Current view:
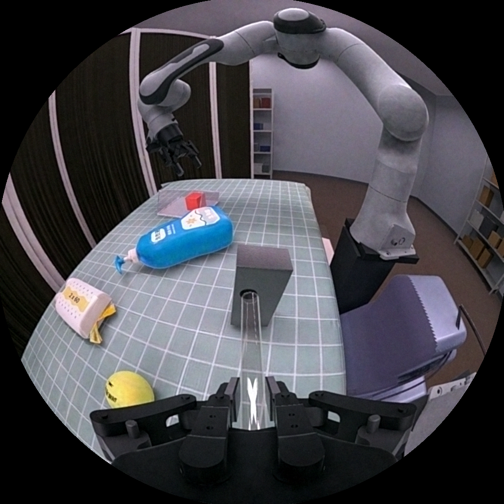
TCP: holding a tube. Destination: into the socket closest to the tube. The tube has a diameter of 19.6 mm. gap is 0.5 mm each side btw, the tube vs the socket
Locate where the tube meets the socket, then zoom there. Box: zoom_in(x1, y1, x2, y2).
zoom_in(210, 270, 310, 370)
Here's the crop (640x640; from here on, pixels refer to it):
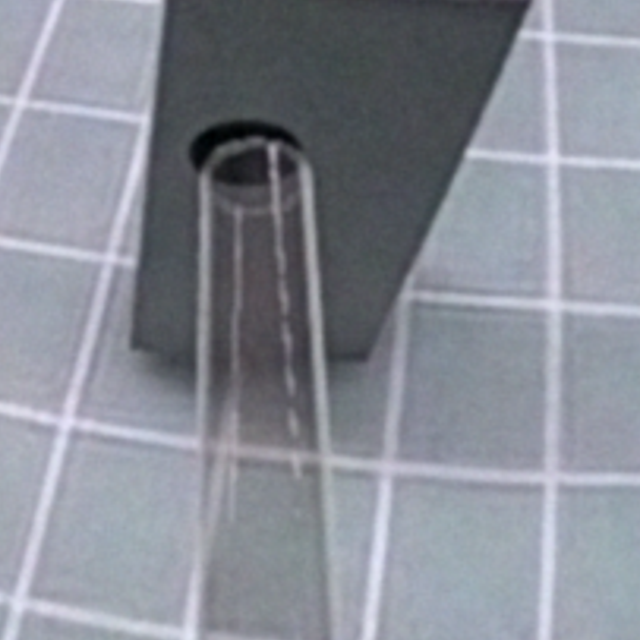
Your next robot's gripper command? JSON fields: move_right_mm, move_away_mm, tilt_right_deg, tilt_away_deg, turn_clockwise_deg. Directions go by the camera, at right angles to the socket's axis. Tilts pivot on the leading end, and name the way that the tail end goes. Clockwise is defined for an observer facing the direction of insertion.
{"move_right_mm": -1.9, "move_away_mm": -0.2, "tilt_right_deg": -1, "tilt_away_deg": 7, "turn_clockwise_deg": 0}
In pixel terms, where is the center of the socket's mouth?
(245, 154)
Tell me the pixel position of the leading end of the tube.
(256, 176)
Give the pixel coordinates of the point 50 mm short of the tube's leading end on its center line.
(262, 421)
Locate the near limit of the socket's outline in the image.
(245, 119)
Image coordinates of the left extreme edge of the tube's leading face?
(201, 176)
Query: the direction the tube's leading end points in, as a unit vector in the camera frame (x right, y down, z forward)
[-0.03, -0.55, 0.84]
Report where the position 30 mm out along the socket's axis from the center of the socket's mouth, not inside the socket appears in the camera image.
(246, 300)
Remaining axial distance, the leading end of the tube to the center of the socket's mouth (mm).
5 mm
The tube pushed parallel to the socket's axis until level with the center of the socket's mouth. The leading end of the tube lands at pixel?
(256, 155)
